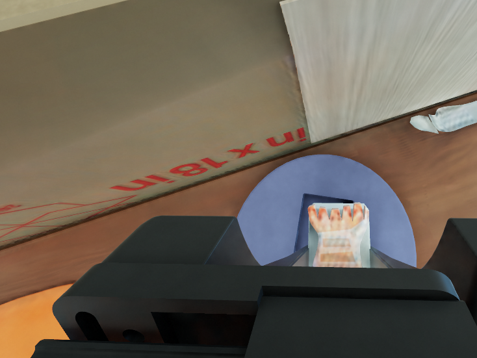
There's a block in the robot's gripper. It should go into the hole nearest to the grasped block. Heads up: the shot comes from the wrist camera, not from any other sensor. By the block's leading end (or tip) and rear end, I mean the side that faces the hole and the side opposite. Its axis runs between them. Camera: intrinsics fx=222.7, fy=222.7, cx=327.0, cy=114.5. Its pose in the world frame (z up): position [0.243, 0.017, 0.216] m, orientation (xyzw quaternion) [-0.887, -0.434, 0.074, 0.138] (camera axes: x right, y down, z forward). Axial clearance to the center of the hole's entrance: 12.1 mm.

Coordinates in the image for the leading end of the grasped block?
(338, 256)

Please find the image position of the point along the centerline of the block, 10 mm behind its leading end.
(339, 262)

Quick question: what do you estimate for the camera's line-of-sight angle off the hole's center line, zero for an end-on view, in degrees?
13.0

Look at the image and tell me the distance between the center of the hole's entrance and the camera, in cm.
18.8 cm

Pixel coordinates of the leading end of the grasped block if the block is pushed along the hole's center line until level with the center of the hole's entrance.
(338, 251)

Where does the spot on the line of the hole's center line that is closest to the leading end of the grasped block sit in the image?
(321, 253)

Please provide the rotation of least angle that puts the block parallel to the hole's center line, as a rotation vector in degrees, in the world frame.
[-4, -3, 0]

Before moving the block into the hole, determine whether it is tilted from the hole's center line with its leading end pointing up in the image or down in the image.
up

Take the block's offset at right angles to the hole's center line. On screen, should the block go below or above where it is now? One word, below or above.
above

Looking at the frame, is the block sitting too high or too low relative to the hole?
Too low

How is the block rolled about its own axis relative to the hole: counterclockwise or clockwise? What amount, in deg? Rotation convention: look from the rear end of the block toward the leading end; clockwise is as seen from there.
7.8° counterclockwise

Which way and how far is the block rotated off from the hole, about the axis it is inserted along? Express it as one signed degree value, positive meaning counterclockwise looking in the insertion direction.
+7.8°

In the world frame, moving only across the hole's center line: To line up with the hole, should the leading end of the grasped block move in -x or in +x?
-x

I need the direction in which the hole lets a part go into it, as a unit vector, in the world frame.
[0.00, 0.00, -1.00]

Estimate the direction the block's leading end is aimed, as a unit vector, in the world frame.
[-0.05, 0.07, -1.00]
